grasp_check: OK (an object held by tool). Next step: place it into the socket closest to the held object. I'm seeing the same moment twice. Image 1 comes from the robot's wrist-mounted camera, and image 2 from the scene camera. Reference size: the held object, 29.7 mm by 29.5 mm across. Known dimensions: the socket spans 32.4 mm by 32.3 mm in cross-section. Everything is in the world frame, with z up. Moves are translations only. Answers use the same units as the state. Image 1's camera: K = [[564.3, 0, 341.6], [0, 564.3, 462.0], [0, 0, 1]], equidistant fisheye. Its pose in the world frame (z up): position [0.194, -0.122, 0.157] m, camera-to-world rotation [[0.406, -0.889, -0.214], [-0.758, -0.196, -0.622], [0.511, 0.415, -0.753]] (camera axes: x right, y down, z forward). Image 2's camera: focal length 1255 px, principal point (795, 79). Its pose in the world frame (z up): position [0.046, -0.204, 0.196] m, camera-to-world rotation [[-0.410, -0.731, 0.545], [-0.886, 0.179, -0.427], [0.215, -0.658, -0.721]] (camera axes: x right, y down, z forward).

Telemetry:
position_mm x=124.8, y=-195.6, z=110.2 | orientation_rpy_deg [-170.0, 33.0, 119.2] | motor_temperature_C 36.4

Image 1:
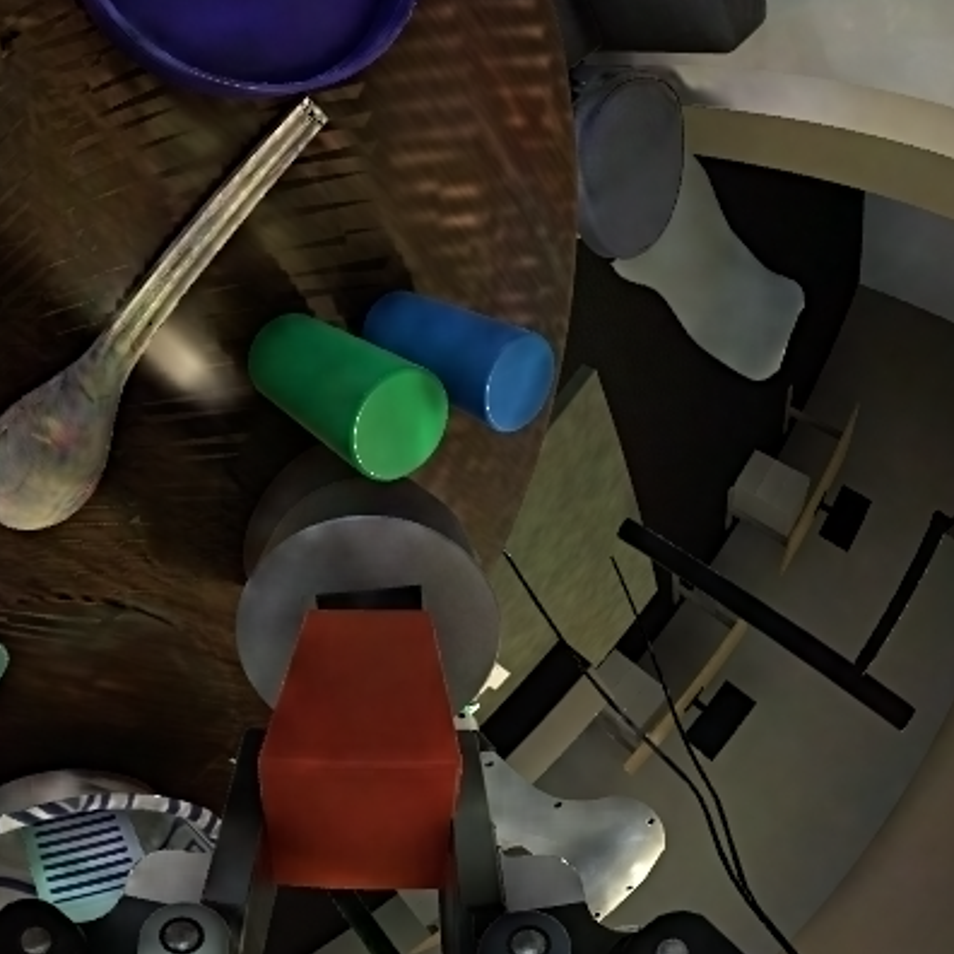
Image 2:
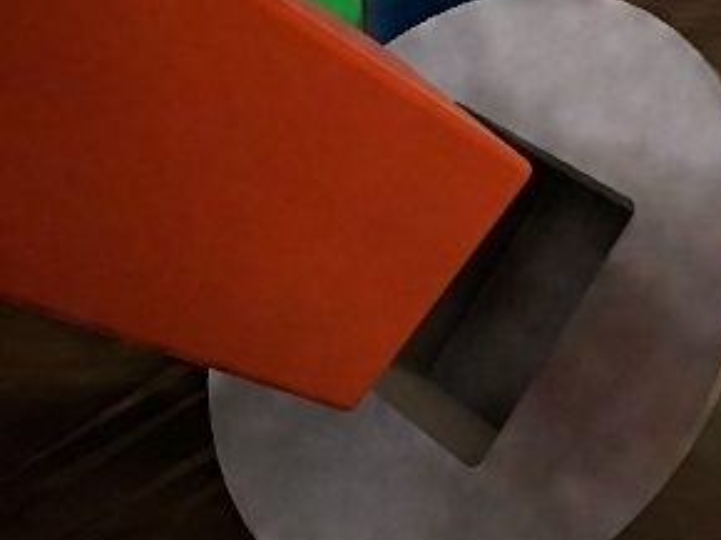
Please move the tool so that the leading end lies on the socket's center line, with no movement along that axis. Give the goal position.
x=122.8, y=-196.2, z=110.6
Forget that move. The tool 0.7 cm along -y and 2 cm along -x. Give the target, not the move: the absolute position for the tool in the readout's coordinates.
x=104.8, y=-202.6, z=110.2
